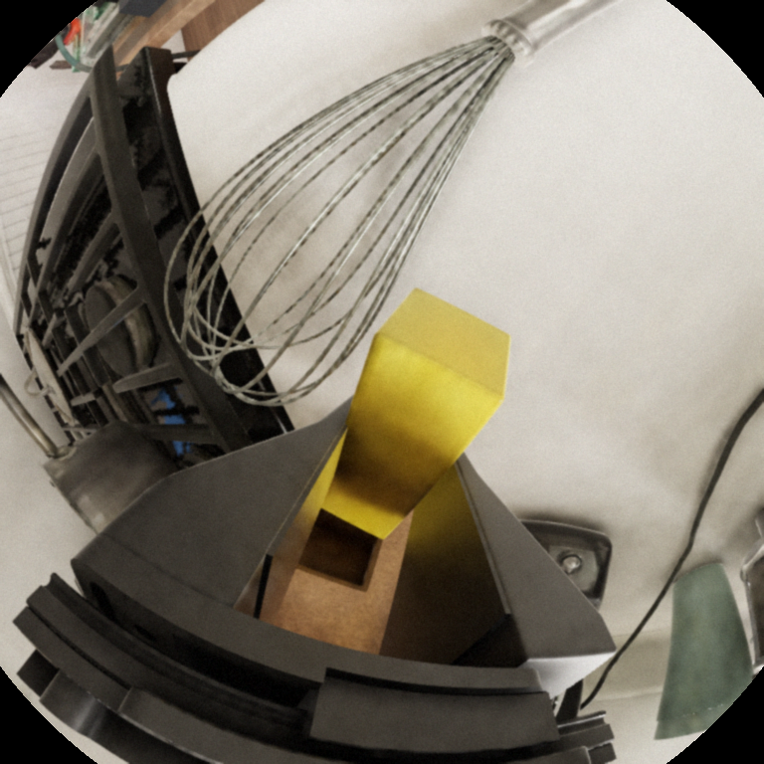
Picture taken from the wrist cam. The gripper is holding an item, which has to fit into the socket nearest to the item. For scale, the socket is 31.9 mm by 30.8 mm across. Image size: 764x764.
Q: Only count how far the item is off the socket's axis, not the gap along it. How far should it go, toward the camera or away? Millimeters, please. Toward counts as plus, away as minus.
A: +12.3 mm
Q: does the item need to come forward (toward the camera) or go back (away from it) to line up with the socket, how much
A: forward, 12.3 mm
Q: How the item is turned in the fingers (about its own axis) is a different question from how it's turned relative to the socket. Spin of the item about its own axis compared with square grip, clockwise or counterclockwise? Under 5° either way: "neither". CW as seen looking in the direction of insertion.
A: clockwise
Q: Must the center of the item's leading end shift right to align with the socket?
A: no
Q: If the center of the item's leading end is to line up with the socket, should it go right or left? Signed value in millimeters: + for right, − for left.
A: -6.6
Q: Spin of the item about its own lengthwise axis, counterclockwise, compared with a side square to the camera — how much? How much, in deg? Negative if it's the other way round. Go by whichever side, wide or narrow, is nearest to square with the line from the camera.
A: 2.7
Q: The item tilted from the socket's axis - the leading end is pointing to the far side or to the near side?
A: far side
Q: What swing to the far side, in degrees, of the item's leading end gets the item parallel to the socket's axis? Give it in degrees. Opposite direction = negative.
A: -6.8
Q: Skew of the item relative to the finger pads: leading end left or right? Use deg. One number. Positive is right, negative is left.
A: -0.2
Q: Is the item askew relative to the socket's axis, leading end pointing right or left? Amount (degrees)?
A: 6.8° left
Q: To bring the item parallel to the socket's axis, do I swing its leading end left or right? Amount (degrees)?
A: 6.8° right
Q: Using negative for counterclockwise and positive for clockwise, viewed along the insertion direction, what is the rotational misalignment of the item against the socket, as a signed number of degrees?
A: +6.5°
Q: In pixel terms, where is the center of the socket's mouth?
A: (337, 543)
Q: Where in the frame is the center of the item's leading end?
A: (364, 497)
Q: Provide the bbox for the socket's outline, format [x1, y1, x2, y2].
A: [288, 504, 381, 586]
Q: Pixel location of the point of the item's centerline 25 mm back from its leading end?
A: (382, 467)
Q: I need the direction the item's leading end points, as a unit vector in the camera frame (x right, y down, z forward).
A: [-0.28, 0.68, 0.67]
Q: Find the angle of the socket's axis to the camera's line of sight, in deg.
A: 24.9
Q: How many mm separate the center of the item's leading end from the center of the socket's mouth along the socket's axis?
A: 22.3 mm
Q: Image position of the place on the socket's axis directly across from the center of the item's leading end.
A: (341, 519)
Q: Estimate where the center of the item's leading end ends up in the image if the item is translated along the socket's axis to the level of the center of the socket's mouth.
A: (357, 523)
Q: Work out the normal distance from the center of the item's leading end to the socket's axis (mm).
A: 14.0
